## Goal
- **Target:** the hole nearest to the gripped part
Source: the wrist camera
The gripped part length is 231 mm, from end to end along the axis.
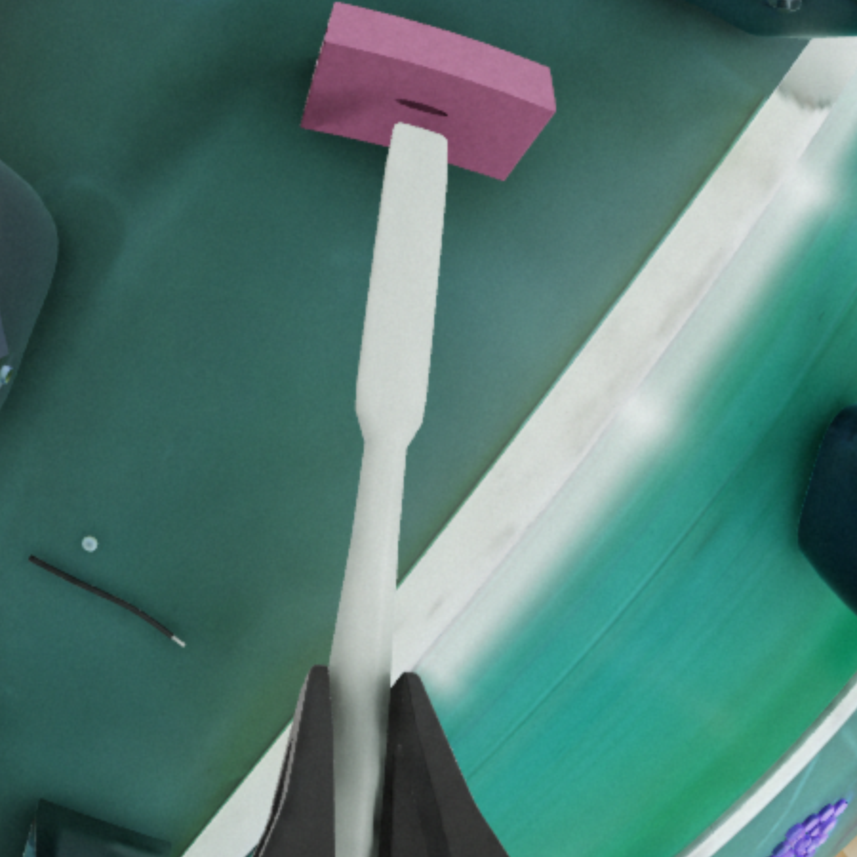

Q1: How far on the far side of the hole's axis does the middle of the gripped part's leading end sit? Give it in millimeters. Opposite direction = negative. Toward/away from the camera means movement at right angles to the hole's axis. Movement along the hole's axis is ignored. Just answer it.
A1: -10.0
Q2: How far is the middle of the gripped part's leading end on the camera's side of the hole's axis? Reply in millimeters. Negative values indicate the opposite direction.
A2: 10.0
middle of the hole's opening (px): (421, 107)
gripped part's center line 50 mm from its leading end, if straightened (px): (413, 252)
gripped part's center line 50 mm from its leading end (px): (408, 255)
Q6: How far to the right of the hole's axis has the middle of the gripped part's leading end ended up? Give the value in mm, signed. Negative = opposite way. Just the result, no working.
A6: 0.4
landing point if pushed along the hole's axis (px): (424, 85)
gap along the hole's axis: 24.0 mm
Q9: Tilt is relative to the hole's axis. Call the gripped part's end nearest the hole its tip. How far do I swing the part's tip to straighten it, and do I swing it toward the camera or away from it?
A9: 2°, away from the camera
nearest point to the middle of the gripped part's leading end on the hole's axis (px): (418, 152)
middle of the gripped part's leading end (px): (421, 129)
